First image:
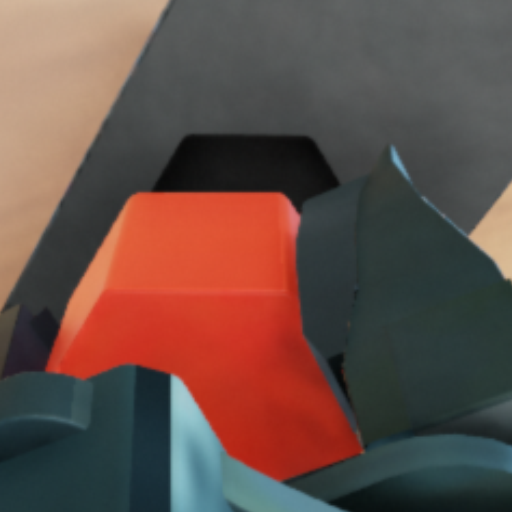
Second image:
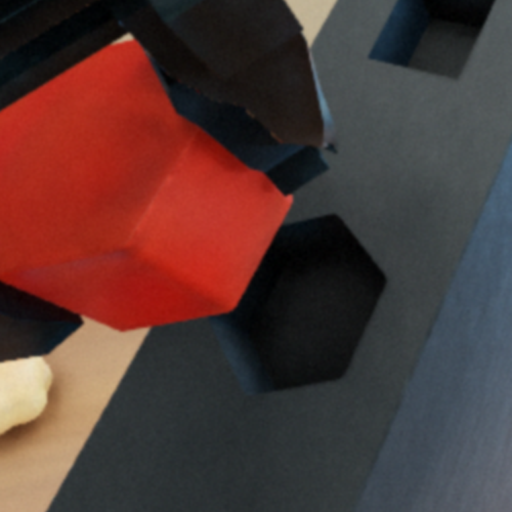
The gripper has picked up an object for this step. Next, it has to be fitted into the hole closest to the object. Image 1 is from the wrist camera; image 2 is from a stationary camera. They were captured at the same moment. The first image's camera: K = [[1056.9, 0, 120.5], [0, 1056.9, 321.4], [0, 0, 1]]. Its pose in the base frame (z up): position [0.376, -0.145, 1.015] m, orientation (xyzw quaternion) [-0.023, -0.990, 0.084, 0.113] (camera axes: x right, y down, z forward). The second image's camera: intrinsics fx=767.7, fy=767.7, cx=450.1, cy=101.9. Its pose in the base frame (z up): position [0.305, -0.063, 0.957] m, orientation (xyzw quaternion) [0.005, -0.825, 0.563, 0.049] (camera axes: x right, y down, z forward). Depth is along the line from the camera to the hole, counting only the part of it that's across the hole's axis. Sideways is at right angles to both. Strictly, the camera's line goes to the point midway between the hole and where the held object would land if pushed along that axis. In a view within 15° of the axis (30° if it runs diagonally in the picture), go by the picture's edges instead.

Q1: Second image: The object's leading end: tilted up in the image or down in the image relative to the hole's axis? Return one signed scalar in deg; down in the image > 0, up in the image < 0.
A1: 2
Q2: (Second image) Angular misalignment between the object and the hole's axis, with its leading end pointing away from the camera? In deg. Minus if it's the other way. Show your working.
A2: Leading end at [185, 223]
20 mm back along its center line: [106, 167]
If it were straight, that would be at [98, 167]
The difference has a component of 6.1 px towards the camera
At about 5.35 px/mm, that's 6.1 / 5.35 = 1.1 mm
Its back end leans asin(1.1 / 20) = 3° that way, so its leading end points away from the camera
Answer: 3
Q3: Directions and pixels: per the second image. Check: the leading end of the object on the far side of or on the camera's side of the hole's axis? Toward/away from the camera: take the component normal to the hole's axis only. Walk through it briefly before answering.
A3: The second image: leading end at [185, 223], hole at [295, 299]
The first image: leading end at [210, 307], hole at [247, 234]
Let g be the gap along the axis, d the offset away from the second image's camera, and s the offset downward in the second image
s ≈ -0.9 mm
In the second image it looks 20.3 mm out along the axis: 0.53 g + 0.85 d = 20.3
In the first image it looks 9.4 mm out along the axis: 0.38 g - 0.46 d + 0.8 s = 9.4
Solving: g = 31.7 mm, d = 4.1 mm
Answer: far side
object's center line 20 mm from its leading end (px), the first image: [204, 391]
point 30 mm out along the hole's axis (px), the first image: [232, 324]
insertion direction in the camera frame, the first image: [0.17, -0.44, 0.88]
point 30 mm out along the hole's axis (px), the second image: [205, 243]
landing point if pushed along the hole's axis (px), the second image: [282, 285]
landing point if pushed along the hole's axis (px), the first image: [231, 214]
